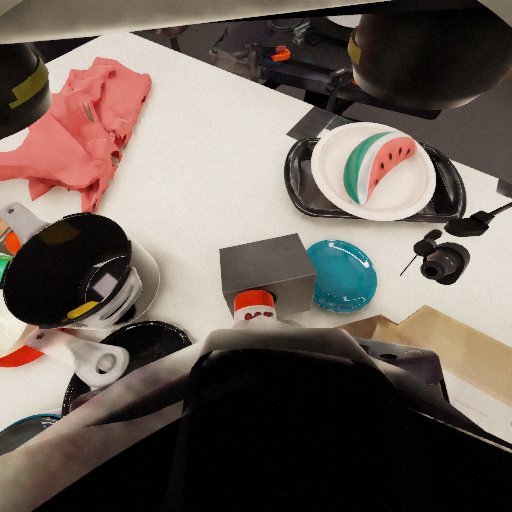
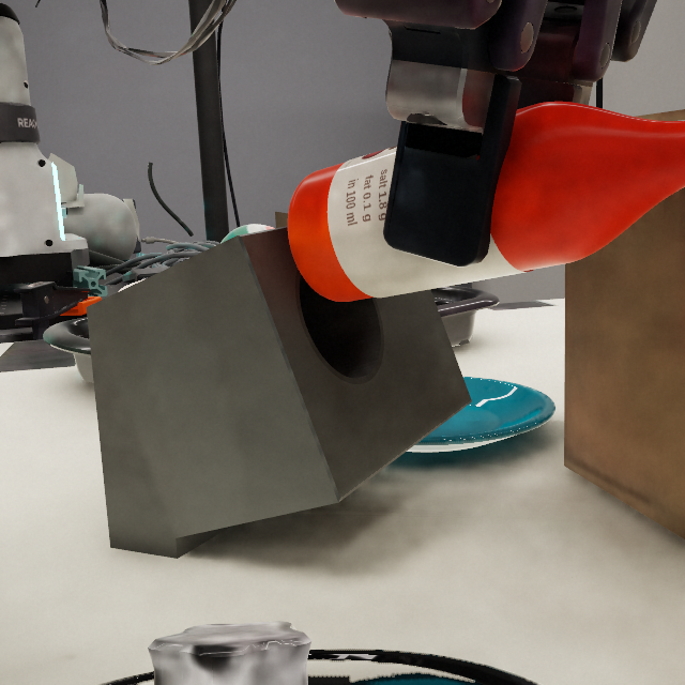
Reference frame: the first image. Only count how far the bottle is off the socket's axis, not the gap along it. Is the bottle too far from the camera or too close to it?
Too close to the camera, by 19.2 mm.

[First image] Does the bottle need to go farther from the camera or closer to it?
Farther from the camera, by 19.2 mm.

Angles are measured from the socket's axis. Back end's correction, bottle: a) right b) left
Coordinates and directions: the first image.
a

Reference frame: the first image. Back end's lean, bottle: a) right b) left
b

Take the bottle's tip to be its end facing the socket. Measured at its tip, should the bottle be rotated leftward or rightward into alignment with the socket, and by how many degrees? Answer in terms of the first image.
Leftward, 5°

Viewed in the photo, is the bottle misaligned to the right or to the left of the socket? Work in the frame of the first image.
Left

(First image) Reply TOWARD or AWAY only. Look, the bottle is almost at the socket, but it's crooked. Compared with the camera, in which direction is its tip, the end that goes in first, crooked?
TOWARD
